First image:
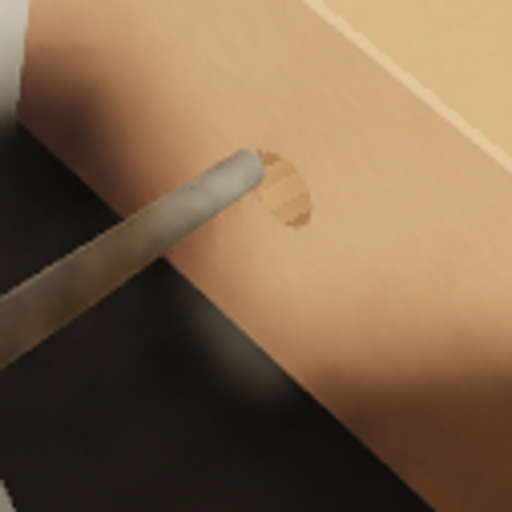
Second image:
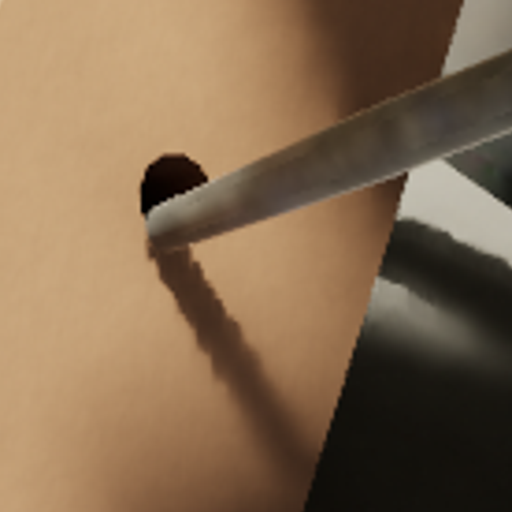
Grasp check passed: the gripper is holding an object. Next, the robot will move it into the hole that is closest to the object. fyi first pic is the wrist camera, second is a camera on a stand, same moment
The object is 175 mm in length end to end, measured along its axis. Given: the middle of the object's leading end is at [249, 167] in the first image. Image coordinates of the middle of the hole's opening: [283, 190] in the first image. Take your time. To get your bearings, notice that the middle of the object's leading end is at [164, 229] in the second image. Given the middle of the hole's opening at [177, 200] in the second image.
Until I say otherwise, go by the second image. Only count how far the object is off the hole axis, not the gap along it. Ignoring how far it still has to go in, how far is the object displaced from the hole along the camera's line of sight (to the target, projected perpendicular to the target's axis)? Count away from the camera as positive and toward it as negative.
-2.3 mm
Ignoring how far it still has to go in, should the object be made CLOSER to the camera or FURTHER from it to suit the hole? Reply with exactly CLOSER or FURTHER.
FURTHER
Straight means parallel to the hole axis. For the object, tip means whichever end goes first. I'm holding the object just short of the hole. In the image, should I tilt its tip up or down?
Up
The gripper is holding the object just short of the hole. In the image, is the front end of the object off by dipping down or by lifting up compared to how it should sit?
down
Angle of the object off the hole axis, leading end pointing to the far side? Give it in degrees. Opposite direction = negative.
-1.7
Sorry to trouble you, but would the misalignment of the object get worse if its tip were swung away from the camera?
No
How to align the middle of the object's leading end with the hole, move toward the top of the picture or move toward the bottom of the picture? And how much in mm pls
1.6 mm up
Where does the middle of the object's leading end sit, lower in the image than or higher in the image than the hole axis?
Lower
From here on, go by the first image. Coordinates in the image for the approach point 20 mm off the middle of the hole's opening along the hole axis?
[64, 314]
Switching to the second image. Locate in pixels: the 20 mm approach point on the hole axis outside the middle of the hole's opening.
[380, 155]
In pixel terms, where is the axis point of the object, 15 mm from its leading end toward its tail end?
[313, 169]
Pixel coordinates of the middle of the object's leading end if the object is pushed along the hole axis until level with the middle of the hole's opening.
[154, 231]
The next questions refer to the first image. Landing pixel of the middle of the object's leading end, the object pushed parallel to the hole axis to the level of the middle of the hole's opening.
[259, 160]
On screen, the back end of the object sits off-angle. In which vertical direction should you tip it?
Up
